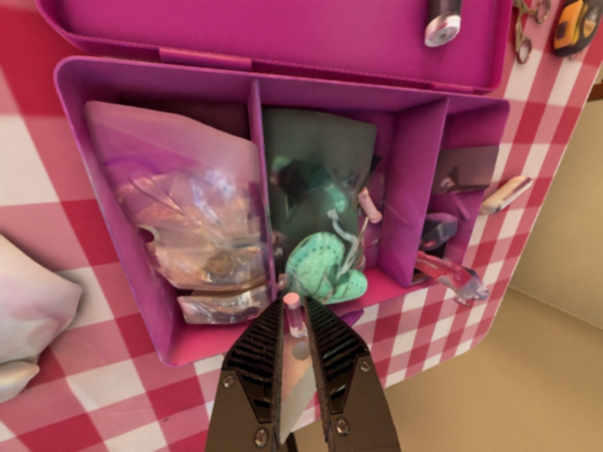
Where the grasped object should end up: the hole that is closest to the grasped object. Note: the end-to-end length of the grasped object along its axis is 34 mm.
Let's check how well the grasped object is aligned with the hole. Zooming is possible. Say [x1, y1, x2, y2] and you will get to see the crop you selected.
[220, 260, 340, 380]
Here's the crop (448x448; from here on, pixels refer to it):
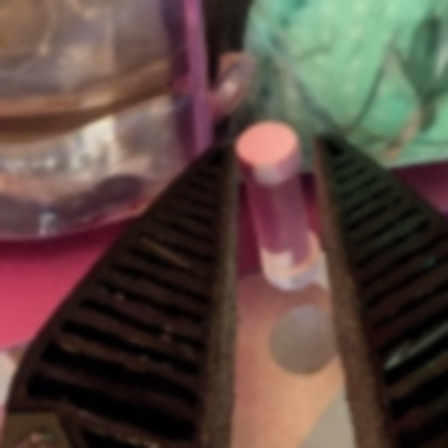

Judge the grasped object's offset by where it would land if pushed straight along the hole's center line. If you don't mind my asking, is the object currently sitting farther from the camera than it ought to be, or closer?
farther

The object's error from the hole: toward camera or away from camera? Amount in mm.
Away from camera, 4.3 mm.

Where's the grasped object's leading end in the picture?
(293, 266)

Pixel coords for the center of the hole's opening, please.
(304, 339)

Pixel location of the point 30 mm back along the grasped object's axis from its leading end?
(276, 153)

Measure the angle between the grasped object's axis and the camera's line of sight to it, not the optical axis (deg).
41°

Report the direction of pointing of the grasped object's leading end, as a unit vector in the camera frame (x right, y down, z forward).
[0.10, 0.93, 0.36]

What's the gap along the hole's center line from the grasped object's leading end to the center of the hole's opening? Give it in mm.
16.4 mm

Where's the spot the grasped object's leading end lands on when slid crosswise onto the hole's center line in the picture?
(295, 284)

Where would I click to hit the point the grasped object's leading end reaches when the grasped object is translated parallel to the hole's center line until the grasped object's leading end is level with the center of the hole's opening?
(301, 320)
